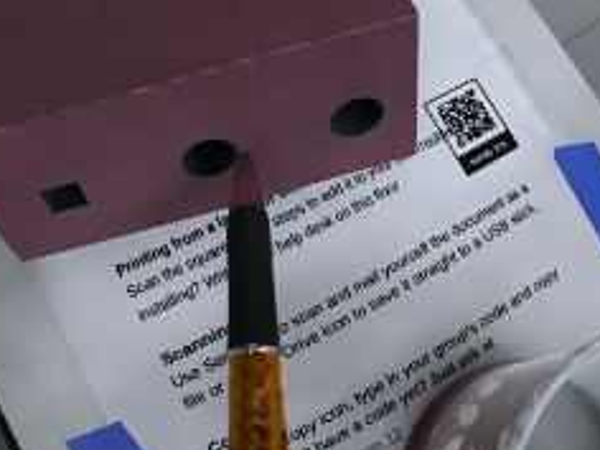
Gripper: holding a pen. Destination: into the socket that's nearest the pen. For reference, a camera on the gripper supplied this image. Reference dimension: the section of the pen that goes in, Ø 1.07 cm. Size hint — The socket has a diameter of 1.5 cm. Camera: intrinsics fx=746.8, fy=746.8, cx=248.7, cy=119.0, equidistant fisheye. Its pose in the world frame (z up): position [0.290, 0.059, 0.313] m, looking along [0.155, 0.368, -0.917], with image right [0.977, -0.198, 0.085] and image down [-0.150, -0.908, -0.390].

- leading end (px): (244, 155)
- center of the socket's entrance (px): (209, 158)
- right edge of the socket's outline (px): (237, 151)
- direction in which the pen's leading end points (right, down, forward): [-0.04, -0.76, 0.64]
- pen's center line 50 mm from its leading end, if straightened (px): (293, 327)
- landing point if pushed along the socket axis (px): (241, 144)

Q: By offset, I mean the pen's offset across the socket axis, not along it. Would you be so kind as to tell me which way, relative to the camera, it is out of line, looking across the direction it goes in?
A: Toward the camera

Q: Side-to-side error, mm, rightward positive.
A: 9 mm

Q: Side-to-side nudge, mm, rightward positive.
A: -9 mm

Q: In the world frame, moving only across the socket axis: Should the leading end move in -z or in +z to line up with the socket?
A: -z

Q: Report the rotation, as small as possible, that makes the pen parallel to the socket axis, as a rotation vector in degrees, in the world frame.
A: [-2, 3, 10]

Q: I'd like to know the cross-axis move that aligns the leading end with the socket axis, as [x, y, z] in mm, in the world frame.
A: [-8.6, -1.2, -3.6]

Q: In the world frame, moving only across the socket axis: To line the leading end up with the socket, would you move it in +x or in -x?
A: -x
